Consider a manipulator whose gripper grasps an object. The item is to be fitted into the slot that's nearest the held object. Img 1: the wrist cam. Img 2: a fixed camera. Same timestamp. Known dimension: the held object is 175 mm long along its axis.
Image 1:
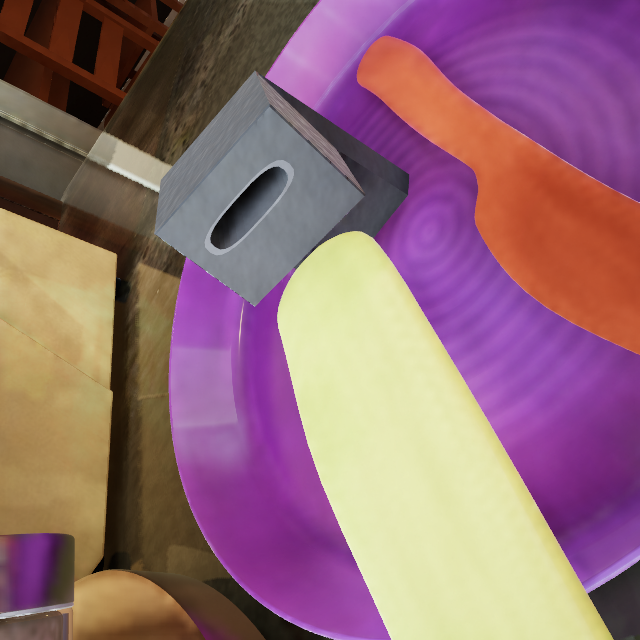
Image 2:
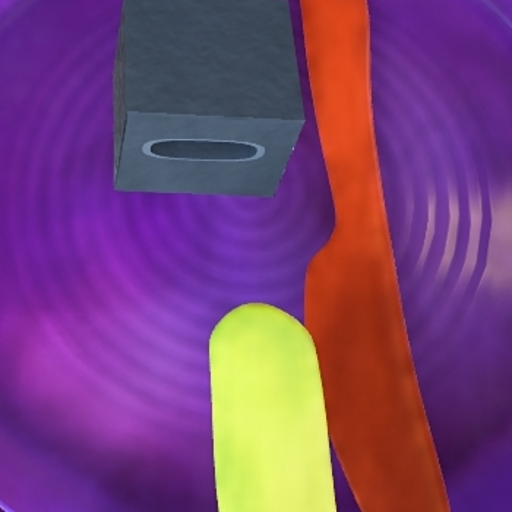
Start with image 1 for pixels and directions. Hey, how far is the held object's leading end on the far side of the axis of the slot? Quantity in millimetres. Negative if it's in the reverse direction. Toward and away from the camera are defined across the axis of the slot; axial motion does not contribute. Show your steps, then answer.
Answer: Image 1: leading end at (311, 261), slot at (248, 209)
Image 2: leading end at (254, 304), slot at (203, 150)
Let g be the gap along the axis, d the offset away from image 1's camera, and s the offset to the right in image 1
s ≈ 8.1 mm
In image 1 it looks 9.5 mm out along the axis: 0.38 g + 0.92 d - 0.08 s = 9.5
In image 2 it looks 28.3 mm out along the axis: 0.82 g + 0.41 d + 0.4 s = 28.3
Solving: g = 31.6 mm, d = -2.0 mm
=> -2.0
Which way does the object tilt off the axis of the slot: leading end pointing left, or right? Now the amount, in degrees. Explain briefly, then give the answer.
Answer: Leading end at (311, 261)
50 mm back along its center line: (437, 512)
If it were straight, that would be at (404, 520)
The difference has a component of 33.8 px right
At about 11.48 px/mm, that's 33.8 / 11.48 = 2.9 mm
Its tail end leans asin(2.9 / 50) = 3° that way, so its leading end points left
=> left, 3°
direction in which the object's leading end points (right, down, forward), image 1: [-0.23, -0.52, 0.83]
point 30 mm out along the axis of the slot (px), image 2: (213, 288)
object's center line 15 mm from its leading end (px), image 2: (265, 384)
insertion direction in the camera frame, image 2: [-0.02, -0.82, 0.57]
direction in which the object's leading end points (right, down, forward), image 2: [-0.07, -0.85, 0.53]
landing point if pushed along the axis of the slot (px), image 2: (240, 160)
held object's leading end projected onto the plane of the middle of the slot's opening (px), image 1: (285, 189)
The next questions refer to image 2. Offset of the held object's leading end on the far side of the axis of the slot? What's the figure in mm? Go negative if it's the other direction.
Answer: +4.4
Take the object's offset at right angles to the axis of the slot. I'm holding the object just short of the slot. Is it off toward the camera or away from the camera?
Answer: It's off away from the camera.
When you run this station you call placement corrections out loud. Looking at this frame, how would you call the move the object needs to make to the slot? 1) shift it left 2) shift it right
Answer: 1
